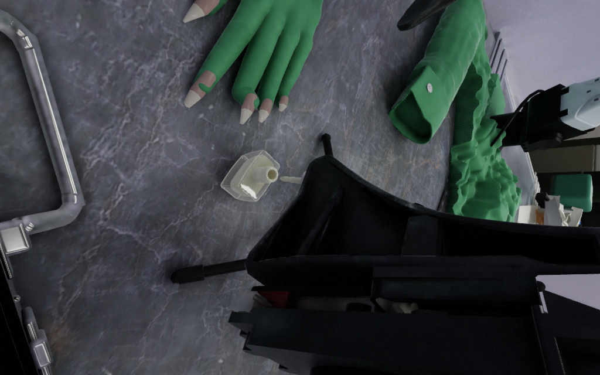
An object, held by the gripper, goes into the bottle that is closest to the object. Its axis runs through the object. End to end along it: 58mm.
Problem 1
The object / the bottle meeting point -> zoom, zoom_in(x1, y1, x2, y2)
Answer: zoom_in(240, 120, 340, 220)
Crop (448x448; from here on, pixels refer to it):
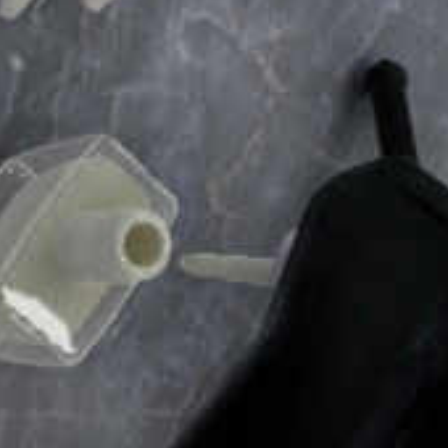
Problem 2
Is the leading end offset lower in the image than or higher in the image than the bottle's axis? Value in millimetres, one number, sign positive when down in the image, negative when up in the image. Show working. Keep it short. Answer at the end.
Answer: Leading end at (186, 262), bottle at (143, 244)
Gap along the axis ≈ 7.4 mm
Pushed straight in, it lands at (155, 263)
Its miss has a component of 20.0 px down in the image
Scale that way ≈ 6.57 px/mm
Offset = 20.0 / 6.57 = 3.0 mm
So: 3.0
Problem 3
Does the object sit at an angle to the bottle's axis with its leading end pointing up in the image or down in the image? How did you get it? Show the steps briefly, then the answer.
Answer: Leading end at (186, 262)
10 mm back along its center line: (229, 267)
If it were straight, that would be at (229, 260)
The difference has a component of 7.7 px down in the image
At about 6.98 px/mm, that's 7.7 / 6.98 = 1.1 mm
Its tail end leans asin(1.1 / 10) = 6° that way, so its leading end points up in the image
So: up
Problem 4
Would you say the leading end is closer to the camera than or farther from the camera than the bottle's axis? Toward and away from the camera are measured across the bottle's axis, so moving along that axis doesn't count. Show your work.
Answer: Leading end at (186, 262), bottle at (143, 244)
Gap along the axis ≈ 7.4 mm
Pushed straight in, it lands at (155, 263)
Its miss has a component of 11.0 px farther from the camera
Scale that way ≈ 5.26 px/mm
Offset = 11.0 / 5.26 = 2.1 mm
So: farther
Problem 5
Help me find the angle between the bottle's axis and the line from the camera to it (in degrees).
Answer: 37
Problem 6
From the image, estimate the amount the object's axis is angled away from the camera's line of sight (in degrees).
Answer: 39
